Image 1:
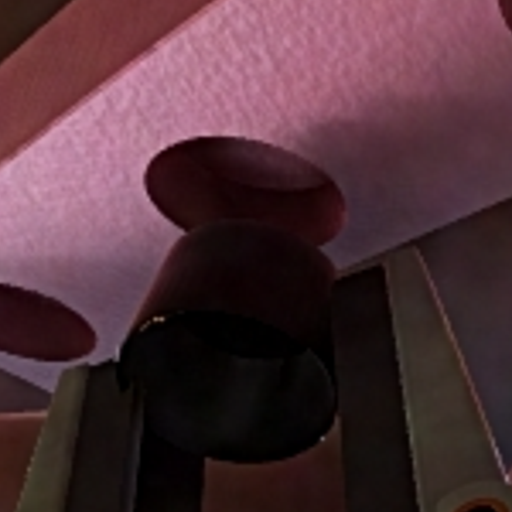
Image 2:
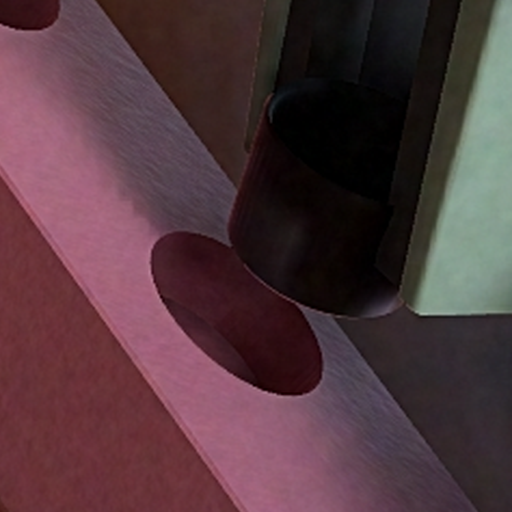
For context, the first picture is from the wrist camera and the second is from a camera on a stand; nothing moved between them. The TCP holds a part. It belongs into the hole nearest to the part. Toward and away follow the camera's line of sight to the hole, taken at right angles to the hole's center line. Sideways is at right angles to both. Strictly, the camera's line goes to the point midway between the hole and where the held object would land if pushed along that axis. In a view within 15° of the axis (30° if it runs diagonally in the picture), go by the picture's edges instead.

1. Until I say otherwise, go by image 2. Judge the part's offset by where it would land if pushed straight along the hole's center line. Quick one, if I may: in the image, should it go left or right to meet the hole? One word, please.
left
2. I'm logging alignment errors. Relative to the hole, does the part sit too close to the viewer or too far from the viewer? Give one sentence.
It sits too far from the viewer.
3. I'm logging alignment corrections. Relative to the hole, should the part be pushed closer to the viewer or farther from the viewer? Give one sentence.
It should be pushed closer to the viewer.
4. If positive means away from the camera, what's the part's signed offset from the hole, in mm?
+4.4 mm
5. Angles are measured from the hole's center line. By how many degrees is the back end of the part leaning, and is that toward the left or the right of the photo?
16°, toward the left.
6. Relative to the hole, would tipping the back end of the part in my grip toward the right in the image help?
Yes
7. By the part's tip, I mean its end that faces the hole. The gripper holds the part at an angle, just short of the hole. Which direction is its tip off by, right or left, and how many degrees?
Right, 16 degrees
